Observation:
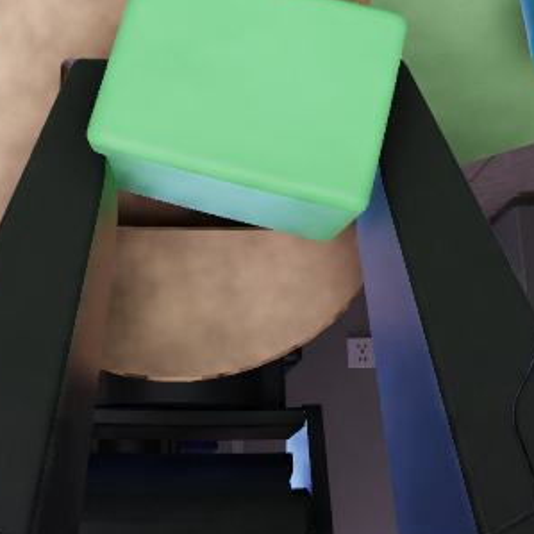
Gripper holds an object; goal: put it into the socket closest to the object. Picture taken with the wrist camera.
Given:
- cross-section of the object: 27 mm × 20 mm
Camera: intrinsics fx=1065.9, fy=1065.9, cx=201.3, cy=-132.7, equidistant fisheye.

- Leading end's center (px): (239, 136)
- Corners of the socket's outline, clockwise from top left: (60, 57), (288, 58), (290, 229), (57, 228)
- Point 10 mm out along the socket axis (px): (172, 139)
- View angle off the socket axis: 3°
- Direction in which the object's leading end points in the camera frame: [-0.01, 0.44, 0.90]
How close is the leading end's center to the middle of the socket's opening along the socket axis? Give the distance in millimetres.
Unclear from nearly end-on: roughly 0 to 8 mm. A side view would settle it.
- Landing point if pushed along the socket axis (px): (239, 137)
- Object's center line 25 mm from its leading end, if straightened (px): (250, 120)
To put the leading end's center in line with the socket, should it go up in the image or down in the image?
Down
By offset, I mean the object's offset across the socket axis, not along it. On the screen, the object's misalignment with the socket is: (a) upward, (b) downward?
(a) upward
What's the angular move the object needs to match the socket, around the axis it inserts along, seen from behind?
15 degrees counterclockwise
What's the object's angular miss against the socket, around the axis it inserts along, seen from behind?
15 degrees clockwise
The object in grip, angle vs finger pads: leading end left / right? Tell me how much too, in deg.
0°
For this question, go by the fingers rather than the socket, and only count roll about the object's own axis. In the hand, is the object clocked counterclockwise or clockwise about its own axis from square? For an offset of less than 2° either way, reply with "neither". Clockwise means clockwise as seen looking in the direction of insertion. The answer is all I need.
Clockwise
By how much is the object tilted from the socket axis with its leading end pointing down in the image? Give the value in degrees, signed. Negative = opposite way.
+8
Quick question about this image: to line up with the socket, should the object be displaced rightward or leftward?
It should be displaced leftward.
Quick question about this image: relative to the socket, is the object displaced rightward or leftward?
It's displaced rightward.
